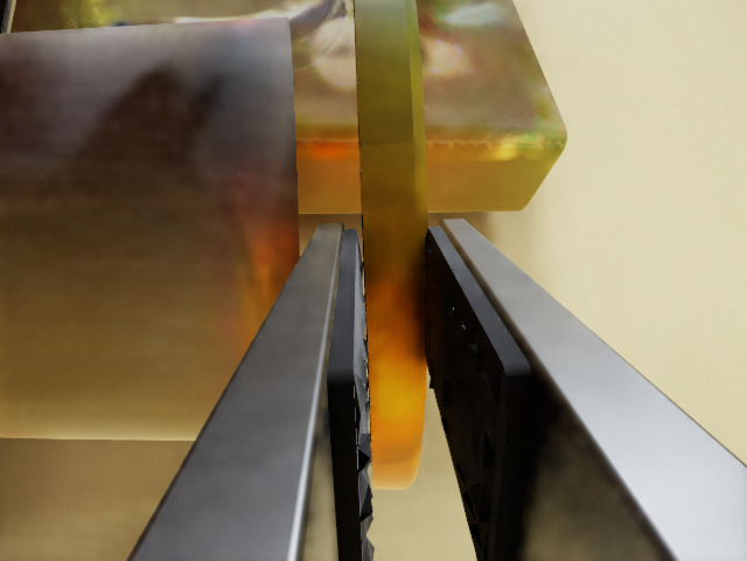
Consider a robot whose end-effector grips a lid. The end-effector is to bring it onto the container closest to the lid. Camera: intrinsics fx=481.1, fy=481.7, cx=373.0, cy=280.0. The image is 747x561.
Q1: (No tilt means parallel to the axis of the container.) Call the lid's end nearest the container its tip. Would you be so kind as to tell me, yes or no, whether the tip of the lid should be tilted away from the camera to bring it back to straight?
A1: No

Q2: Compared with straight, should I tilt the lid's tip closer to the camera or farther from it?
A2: Closer to the camera.

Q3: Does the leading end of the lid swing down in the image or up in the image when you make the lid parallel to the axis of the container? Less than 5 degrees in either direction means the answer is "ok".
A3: ok

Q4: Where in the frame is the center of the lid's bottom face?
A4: (363, 250)

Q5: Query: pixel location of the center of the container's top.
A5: (294, 251)

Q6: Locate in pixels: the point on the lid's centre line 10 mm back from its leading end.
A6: (399, 249)

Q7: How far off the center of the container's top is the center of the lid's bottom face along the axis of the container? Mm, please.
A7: 18.6 mm

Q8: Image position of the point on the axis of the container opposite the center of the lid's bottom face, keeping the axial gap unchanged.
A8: (350, 250)

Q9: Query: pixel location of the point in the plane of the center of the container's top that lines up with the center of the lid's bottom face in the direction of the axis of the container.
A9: (295, 252)

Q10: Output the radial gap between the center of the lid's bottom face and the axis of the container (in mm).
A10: 26.3
